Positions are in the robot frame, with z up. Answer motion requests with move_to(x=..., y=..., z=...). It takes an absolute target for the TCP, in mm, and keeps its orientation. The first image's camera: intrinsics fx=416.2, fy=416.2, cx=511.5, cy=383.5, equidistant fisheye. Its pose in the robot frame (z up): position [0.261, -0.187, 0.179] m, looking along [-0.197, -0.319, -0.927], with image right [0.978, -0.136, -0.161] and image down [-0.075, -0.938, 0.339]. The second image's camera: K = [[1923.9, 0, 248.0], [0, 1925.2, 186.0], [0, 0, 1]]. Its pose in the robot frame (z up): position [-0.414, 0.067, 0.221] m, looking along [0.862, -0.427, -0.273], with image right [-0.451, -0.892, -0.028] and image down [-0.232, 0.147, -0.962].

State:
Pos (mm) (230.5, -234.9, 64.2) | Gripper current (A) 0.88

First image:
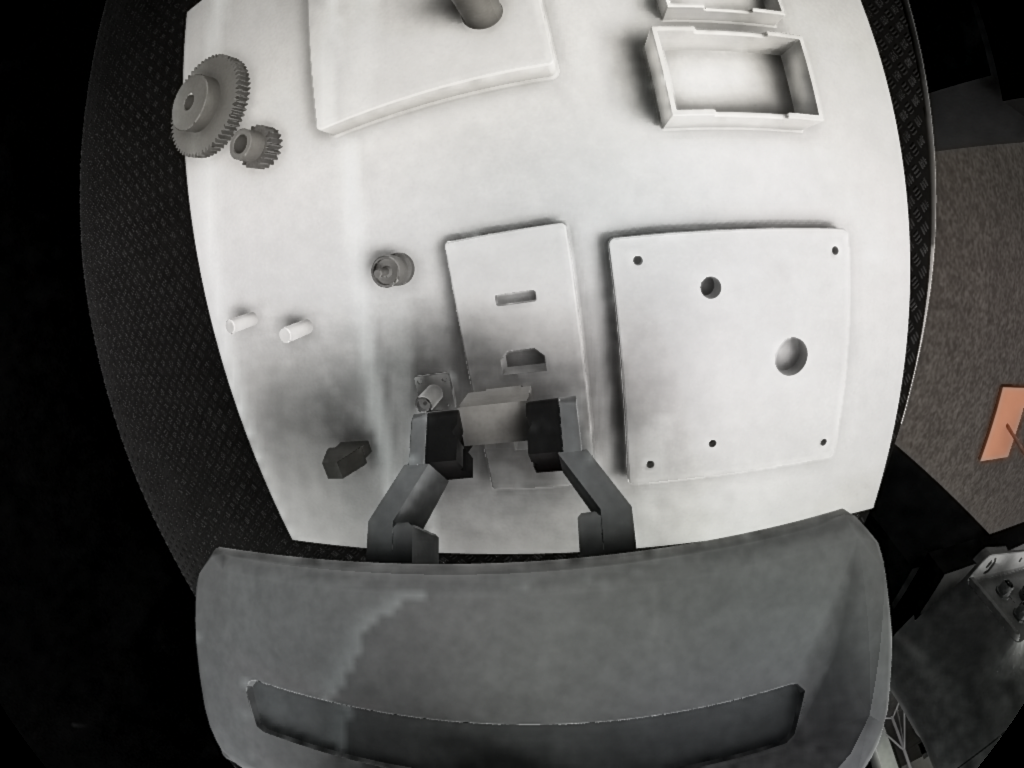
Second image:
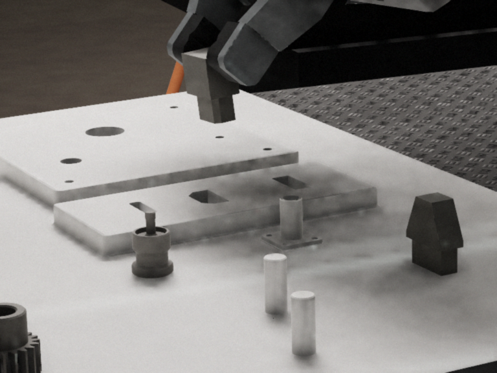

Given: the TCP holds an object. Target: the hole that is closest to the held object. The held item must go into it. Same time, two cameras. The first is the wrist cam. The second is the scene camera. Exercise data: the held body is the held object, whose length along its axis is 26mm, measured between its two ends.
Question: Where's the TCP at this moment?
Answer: (230.5, -234.9, 64.2)
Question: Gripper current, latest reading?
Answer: 0.88 A
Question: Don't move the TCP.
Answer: move_to(x=230.5, y=-234.9, z=64.2)
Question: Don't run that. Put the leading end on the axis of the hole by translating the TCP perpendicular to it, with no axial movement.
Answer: move_to(x=232.9, y=-230.8, z=64.2)
